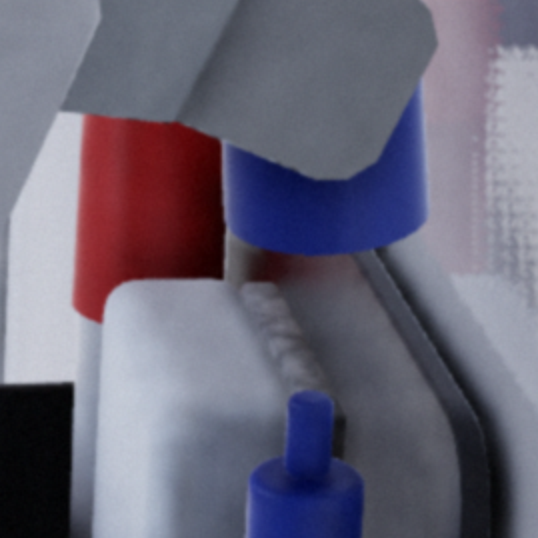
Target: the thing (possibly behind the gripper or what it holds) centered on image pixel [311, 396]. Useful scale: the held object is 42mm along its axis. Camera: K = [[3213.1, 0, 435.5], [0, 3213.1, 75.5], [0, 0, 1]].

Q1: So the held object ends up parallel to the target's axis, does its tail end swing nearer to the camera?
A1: no

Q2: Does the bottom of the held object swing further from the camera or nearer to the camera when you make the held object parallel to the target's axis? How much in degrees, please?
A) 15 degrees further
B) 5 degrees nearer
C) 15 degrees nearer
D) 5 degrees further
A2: B

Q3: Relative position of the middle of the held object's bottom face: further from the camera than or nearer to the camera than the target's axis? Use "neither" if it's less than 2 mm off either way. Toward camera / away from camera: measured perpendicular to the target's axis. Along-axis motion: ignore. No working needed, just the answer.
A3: neither

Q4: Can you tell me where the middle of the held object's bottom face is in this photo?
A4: (327, 211)

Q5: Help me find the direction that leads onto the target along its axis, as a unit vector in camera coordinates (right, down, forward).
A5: [-0.07, 0.96, 0.28]

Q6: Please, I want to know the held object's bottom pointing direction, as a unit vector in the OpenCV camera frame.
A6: [0.03, 0.93, 0.37]

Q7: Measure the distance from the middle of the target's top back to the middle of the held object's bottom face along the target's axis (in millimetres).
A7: 18.1 mm

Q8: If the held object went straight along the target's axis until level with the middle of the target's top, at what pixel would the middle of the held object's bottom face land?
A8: (315, 394)
